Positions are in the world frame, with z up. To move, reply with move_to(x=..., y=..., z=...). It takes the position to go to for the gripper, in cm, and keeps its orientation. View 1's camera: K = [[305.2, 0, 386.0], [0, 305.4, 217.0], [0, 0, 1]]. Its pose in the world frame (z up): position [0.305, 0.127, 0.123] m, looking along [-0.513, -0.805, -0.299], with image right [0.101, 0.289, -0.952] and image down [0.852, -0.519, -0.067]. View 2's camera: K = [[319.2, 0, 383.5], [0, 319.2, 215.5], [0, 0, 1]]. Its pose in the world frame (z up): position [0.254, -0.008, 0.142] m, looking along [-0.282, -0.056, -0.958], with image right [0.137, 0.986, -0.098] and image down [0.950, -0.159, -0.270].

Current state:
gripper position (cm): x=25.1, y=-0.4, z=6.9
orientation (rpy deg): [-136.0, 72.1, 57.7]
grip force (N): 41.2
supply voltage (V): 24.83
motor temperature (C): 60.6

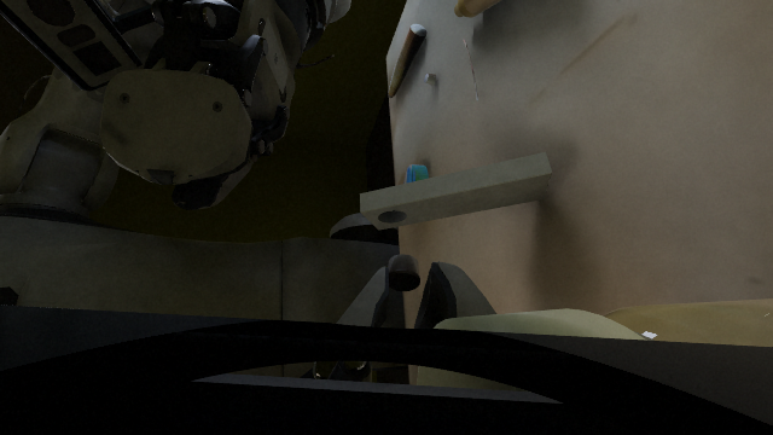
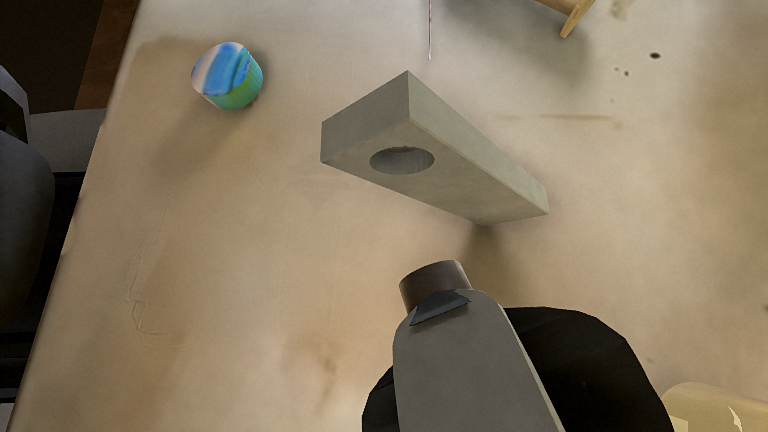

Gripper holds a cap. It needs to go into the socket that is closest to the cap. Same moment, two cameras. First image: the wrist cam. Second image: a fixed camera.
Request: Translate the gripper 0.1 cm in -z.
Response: move_to(x=25.1, y=-0.4, z=6.8)
